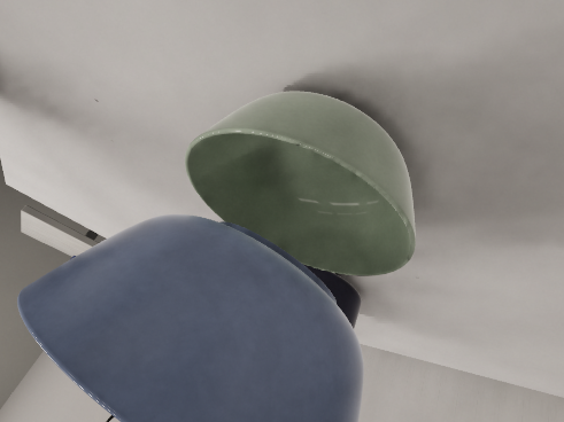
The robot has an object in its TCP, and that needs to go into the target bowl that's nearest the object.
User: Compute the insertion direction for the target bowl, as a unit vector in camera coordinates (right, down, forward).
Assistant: [0.37, -0.83, 0.43]
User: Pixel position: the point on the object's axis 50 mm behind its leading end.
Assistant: [204, 367]
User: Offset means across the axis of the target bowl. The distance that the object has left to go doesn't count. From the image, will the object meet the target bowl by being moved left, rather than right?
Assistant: Yes
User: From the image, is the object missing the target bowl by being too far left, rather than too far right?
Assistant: No
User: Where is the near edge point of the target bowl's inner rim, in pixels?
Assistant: [322, 156]
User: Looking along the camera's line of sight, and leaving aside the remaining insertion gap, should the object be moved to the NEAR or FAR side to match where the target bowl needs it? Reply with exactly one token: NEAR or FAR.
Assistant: FAR
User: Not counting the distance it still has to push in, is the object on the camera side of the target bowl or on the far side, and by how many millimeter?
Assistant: On the camera side, 17.6 mm.
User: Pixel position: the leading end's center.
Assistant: [274, 267]
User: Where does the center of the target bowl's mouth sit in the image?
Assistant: [293, 221]
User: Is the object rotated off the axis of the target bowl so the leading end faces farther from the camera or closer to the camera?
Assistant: closer
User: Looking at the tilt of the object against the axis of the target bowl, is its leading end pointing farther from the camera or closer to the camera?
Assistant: closer
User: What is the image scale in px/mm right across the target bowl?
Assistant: 1.8
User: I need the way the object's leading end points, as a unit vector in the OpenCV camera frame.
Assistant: [0.53, -0.76, 0.39]
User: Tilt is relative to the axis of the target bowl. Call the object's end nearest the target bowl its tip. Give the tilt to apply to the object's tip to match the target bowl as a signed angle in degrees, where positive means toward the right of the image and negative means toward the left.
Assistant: -10°
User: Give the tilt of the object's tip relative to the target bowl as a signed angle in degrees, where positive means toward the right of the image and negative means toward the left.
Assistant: +10°
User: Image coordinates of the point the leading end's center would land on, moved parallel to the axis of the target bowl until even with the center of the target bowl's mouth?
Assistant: [301, 209]
